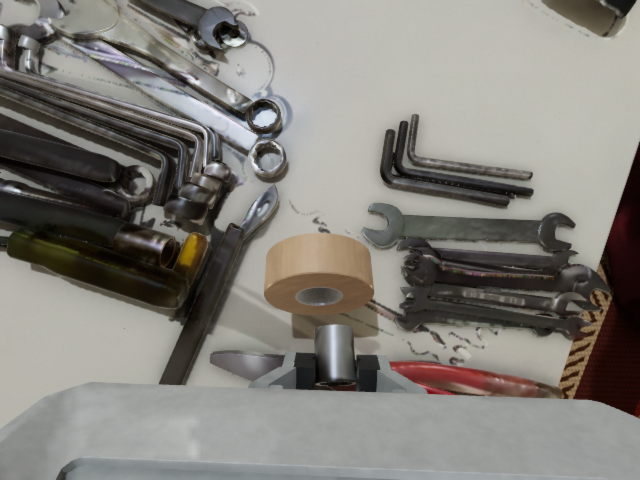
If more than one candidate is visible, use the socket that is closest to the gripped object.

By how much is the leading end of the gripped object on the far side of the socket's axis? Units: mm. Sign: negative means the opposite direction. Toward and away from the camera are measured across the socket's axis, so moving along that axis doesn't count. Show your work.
Leading end at (333, 329), socket at (319, 296)
Gap along the axis ≈ 17.0 mm
Pushed straight in, it lands at (332, 297)
Its miss has a component of 1.5 px away from the camera
Scale that way ≈ 0.73 px/mm
Offset = 1.5 / 0.73 = 2.1 mm
So: 2.1

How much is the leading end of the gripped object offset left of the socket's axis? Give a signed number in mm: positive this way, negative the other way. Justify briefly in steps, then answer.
Leading end at (333, 329), socket at (319, 296)
Gap along the axis ≈ 17.0 mm
Pushed straight in, it lands at (332, 297)
Its miss has a component of 13.0 px right
Scale that way ≈ 1.88 px/mm
Offset = 13.0 / 1.88 = 6.9 mm
So: -6.9

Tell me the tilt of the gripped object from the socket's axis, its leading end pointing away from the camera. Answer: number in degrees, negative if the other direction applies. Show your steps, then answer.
If it were straight, the gripped object would be seen about 72° from end-on
It's seen about 77° from end-on
Its back end leans 77 - 72 = 5° away from the camera, so its leading end points towards the camera
So: -5

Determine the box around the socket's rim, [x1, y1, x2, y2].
[297, 287, 341, 305]

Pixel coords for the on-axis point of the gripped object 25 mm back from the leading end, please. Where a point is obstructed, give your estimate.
(335, 380)

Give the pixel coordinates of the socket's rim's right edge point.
(341, 296)

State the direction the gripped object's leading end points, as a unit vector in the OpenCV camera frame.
[-0.03, -0.90, 0.43]
